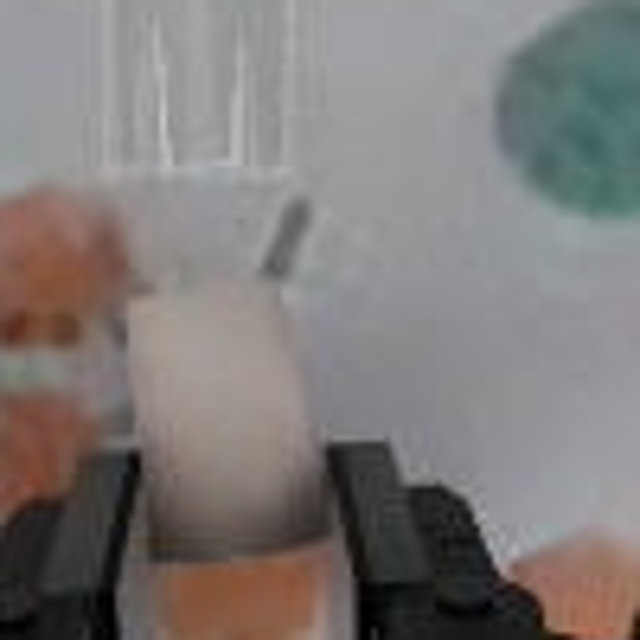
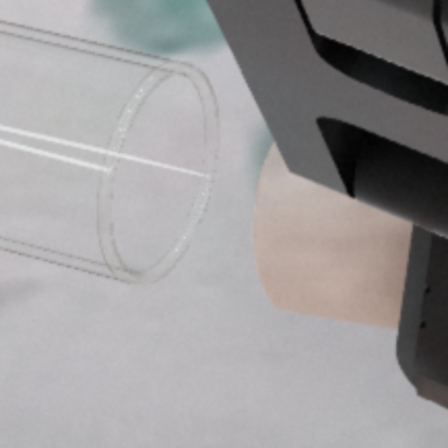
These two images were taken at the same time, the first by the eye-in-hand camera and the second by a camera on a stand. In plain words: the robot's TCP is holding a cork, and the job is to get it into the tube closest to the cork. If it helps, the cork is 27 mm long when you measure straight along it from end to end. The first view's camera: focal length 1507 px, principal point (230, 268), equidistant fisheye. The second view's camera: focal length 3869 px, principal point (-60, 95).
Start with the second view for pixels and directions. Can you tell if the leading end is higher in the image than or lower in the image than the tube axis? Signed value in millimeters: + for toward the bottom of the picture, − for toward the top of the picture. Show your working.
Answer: Leading end at (287, 216), tube at (165, 175)
Gap along the axis ≈ 11.7 mm
Pushed straight in, it lands at (166, 186)
Its miss has a component of 11.3 px toward the bottom of the picture
Scale that way ≈ 11.73 px/mm
Offset = 11.3 / 11.73 = 1.0 mm
Final answer: 1.0
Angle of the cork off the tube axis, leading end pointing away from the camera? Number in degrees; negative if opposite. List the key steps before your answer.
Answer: Leading end at (287, 216)
10 mm back along its center line: (399, 225)
If it were straight, that would be at (394, 243)
The difference has a component of 2.3 px further from the camera
At about 4.79 px/mm, that's 2.3 / 4.79 = 0.5 mm
Its back end leans asin(0.5 / 10) = 3° that way, so its leading end points nearer to the camera
Final answer: -3
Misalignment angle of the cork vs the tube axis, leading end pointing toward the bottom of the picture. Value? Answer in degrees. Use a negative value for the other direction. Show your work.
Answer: Leading end at (287, 216)
10 mm back along its center line: (399, 225)
If it were straight, that would be at (394, 243)
The difference has a component of 18.5 px toward the top of the picture
At about 12.11 px/mm, that's 18.5 / 12.11 = 1.5 mm
Its back end leans asin(1.5 / 10) = 9° that way, so its leading end points toward the bottom of the picture
Final answer: 9
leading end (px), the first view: (200, 290)
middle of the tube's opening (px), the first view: (200, 175)
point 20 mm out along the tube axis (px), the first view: (203, 371)
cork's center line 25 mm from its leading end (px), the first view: (239, 530)
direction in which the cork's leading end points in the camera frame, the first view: [-0.16, -0.98, 0.07]
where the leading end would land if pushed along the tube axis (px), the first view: (198, 176)
